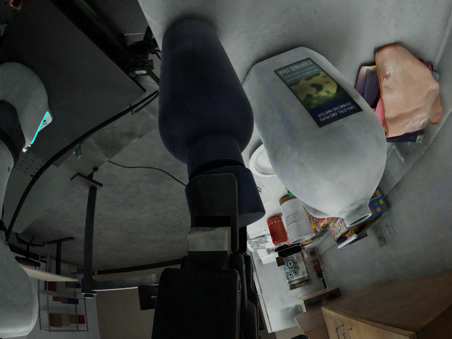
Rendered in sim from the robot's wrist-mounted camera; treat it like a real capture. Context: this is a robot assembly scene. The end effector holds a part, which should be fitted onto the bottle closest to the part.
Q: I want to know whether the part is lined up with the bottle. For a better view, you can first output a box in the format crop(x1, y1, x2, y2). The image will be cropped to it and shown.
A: crop(160, 140, 270, 250)
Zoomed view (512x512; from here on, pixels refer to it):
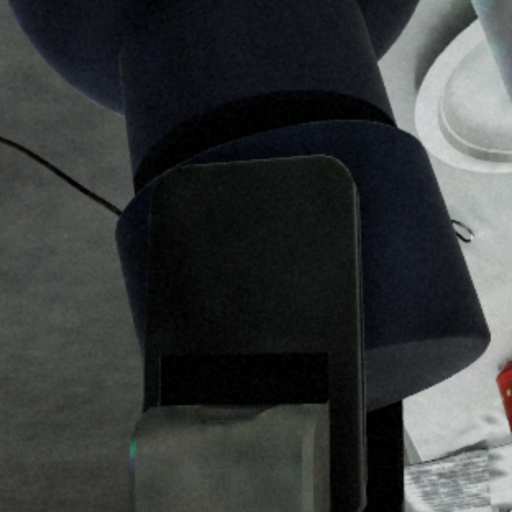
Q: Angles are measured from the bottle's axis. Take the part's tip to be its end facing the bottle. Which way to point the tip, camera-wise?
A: Away from the camera.
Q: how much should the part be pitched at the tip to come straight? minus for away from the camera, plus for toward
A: -8°
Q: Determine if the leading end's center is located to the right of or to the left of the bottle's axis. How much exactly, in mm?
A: Left, 0.4 mm
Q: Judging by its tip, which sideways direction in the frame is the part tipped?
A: Left
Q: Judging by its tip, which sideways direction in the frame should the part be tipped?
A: Right
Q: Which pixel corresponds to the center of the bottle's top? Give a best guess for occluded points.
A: (269, 173)
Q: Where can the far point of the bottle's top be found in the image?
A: (282, 236)
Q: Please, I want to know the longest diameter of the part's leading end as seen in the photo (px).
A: 322 px
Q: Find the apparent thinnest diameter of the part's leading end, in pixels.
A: 124 px
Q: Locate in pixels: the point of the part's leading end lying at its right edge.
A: (425, 156)
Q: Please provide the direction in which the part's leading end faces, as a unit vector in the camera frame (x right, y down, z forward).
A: [-0.27, -0.87, 0.42]
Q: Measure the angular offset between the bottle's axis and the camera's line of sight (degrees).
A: 59 degrees
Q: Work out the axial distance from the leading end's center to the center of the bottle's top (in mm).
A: 4.1 mm
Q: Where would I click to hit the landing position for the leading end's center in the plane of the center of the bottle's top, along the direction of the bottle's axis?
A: (266, 172)
